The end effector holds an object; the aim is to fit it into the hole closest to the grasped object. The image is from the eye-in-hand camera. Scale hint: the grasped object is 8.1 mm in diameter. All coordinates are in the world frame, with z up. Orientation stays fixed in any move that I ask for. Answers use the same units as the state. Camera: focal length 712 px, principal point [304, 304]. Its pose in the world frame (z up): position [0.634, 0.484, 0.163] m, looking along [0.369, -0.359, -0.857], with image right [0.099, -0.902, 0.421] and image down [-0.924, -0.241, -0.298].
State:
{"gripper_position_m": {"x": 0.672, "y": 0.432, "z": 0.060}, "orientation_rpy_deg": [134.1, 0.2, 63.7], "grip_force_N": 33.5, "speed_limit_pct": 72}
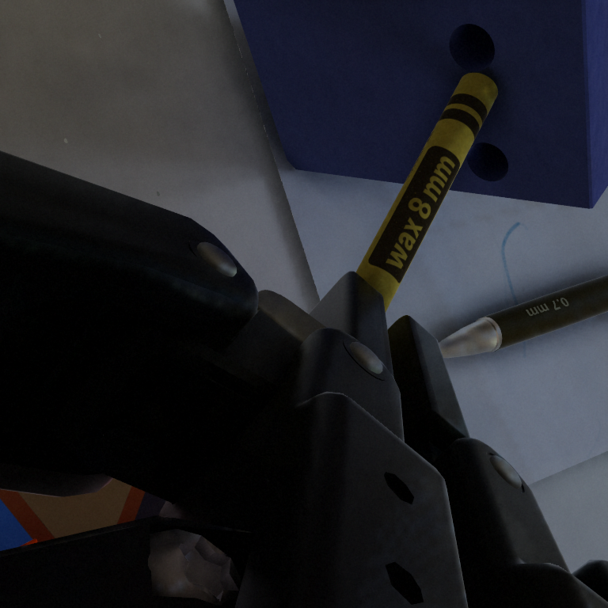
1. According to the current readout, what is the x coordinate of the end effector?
0.672
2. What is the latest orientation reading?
[134.1, 0.2, 63.7]
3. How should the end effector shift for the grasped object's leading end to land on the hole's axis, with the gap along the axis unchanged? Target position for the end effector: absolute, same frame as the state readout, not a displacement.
{"x": 0.676, "y": 0.438, "z": 0.063}
